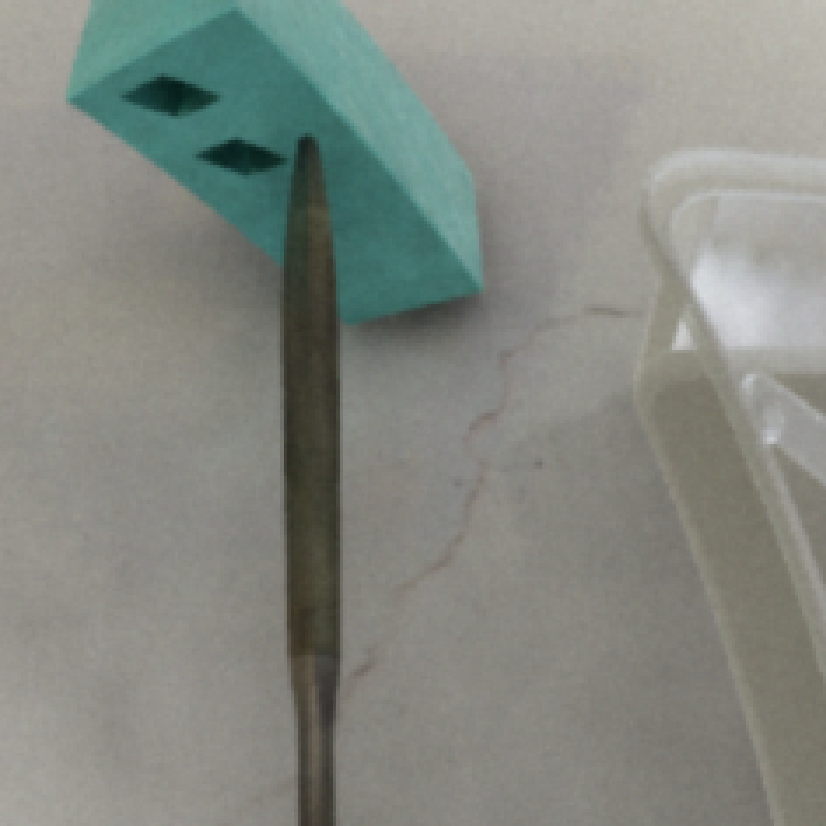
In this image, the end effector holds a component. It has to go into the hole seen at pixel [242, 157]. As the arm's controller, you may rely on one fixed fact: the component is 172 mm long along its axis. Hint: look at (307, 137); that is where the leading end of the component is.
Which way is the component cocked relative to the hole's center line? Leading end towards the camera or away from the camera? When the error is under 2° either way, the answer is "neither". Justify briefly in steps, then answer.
If it were straight, the component would be seen about 43° from end-on
It's seen about 38° from end-on
Its tail end leans 43 - 38 = 5° towards the camera, so its leading end points away from the camera
Answer: away
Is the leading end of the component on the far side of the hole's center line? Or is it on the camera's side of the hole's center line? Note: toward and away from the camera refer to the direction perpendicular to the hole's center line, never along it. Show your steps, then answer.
Leading end at (307, 137), hole at (242, 157)
Gap along the axis ≈ 2.7 mm
Pushed straight in, it lands at (307, 126)
Its miss has a component of 32.4 px towards the camera
Scale that way ≈ 4.27 px/mm
Offset = 32.4 / 4.27 = 7.6 mm
Answer: camera's side
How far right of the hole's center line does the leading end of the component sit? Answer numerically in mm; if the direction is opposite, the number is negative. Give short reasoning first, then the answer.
Leading end at (307, 137), hole at (242, 157)
Gap along the axis ≈ 2.7 mm
Pushed straight in, it lands at (307, 126)
Its miss has a component of 63.8 px right
Scale that way ≈ 6.77 px/mm
Offset = 63.8 / 6.77 = 9.4 mm
Answer: 9.4
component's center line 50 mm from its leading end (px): (309, 387)
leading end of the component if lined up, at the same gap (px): (241, 168)
